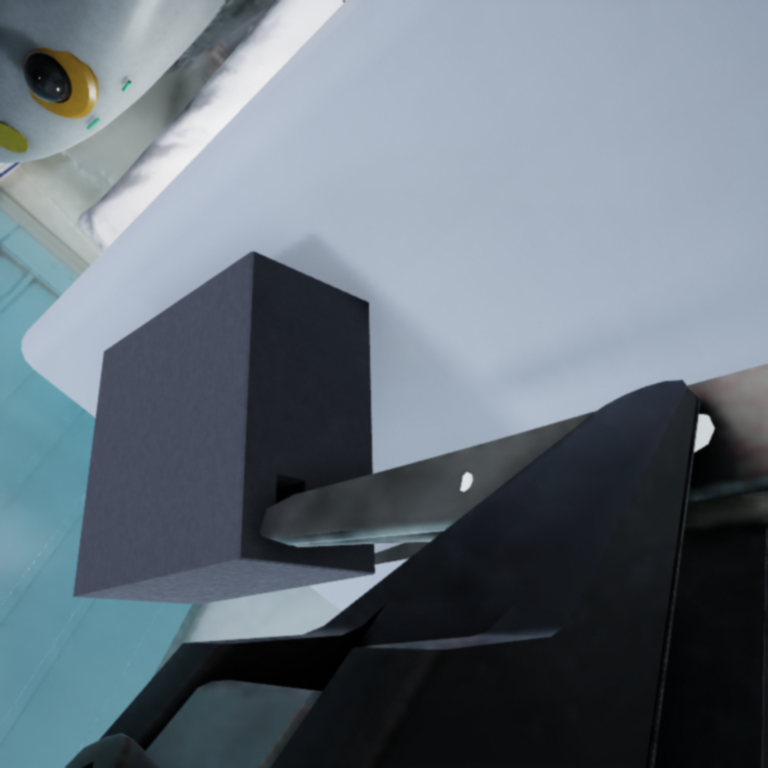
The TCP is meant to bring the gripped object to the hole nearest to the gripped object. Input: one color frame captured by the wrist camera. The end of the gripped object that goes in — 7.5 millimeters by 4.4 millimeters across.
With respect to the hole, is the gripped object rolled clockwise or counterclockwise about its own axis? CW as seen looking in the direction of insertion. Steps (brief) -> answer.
Across its leading end, its midline runs from (265, 540) to (274, 510)
Matched to the hole, that would run from (269, 541) to (271, 509)
So it's rolled about 13° clockwise
So: Clockwise
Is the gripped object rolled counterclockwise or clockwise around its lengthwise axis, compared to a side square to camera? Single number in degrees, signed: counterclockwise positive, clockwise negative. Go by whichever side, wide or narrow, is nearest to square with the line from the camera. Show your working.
Across its leading end, its midline runs from (265, 540) to (274, 510)
Square to the camera, that would run from (272, 541) to (268, 509)
So it's rolled about 27° clockwise
So: -27
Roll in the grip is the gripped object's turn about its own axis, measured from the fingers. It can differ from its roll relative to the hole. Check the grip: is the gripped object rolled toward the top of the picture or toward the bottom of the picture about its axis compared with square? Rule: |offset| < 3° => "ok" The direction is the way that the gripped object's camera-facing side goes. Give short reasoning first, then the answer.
Across its leading end, its midline runs from (265, 540) to (274, 510)
Square in the fingers, that would run from (260, 536) to (280, 514)
So it's rolled about 27° toward the bottom of the picture
So: Down
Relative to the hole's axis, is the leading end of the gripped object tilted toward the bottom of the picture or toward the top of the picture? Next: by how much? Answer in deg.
3° up
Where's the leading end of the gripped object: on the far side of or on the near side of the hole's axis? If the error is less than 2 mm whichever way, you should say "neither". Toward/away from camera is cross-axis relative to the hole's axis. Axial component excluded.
Near side
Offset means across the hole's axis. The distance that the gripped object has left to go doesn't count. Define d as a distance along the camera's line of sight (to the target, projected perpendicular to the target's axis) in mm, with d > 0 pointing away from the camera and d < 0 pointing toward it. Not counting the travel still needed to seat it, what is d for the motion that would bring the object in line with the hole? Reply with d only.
5.8
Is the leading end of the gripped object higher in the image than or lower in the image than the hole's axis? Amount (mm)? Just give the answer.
1.9 mm lower
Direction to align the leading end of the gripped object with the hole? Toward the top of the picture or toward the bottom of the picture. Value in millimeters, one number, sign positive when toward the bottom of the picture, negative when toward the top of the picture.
-1.9
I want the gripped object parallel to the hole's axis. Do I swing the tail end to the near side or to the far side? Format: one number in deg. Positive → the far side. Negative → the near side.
8
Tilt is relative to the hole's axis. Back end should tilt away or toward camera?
away
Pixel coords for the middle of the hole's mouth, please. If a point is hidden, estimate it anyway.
(290, 505)
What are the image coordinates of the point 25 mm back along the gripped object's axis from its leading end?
(382, 508)
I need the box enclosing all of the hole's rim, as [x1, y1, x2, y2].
[275, 474, 305, 535]
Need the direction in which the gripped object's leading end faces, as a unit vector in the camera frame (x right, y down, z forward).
[-0.62, 0.22, 0.75]
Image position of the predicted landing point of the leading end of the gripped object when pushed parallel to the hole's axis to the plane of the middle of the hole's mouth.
(263, 527)
